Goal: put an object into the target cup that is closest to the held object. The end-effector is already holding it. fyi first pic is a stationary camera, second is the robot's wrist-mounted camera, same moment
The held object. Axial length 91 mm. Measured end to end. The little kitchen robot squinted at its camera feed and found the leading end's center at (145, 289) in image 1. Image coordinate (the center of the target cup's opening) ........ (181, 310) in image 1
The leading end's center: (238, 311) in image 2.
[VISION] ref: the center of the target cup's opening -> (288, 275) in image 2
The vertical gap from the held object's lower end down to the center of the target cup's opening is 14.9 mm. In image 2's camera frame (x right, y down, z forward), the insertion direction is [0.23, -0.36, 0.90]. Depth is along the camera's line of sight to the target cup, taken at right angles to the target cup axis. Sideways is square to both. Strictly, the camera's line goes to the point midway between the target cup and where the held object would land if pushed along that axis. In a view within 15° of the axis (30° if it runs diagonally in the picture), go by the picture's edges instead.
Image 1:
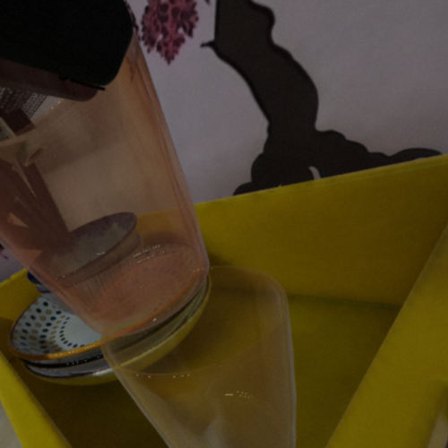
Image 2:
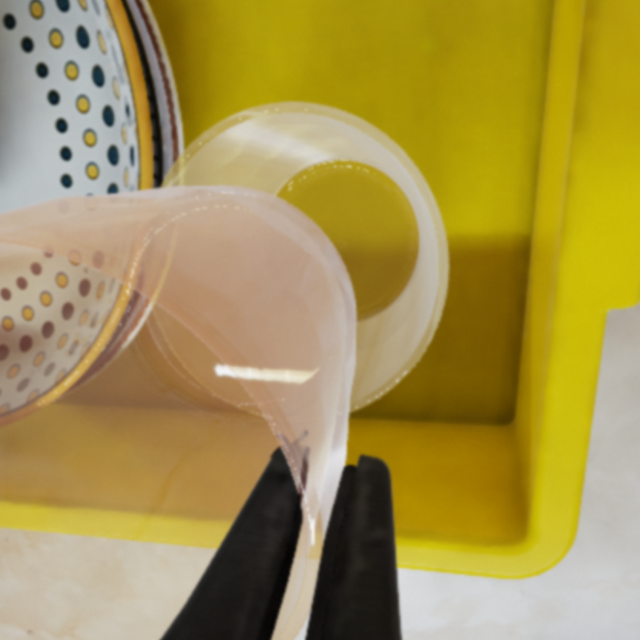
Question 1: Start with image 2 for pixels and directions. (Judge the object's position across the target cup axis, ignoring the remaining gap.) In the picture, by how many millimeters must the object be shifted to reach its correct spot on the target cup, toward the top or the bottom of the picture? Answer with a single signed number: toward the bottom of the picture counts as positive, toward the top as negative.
-1 mm

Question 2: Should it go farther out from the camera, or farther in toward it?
Farther in toward the camera, 12 mm.

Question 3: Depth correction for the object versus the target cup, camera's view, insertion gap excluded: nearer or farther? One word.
nearer

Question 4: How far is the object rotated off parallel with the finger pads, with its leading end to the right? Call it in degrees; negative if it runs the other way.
+6

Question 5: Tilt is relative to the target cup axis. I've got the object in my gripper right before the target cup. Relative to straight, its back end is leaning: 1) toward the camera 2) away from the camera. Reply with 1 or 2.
2

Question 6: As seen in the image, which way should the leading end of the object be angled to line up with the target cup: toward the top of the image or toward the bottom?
bottom

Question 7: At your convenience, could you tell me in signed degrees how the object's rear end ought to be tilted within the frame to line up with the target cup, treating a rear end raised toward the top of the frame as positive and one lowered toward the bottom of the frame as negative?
+7°

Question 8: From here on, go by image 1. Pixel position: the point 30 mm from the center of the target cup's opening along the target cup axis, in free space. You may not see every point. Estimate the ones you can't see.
(159, 253)

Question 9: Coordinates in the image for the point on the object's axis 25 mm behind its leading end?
(118, 246)

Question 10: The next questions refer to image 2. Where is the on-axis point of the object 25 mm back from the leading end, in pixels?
(203, 347)

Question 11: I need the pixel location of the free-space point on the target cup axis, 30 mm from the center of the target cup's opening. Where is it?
(258, 292)

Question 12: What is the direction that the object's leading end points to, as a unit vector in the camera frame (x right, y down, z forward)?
[0.26, -0.49, 0.83]

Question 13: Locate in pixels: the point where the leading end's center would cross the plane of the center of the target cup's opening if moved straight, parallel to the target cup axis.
(254, 301)

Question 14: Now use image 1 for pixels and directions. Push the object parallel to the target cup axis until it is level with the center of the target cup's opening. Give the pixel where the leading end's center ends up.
(156, 314)

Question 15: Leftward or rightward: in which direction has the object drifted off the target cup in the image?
Leftward

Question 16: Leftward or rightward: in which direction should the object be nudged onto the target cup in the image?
Rightward

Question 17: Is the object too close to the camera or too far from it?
Too far

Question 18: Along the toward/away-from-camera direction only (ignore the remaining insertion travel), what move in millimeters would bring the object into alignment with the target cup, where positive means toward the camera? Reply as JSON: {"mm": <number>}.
{"mm": 4}
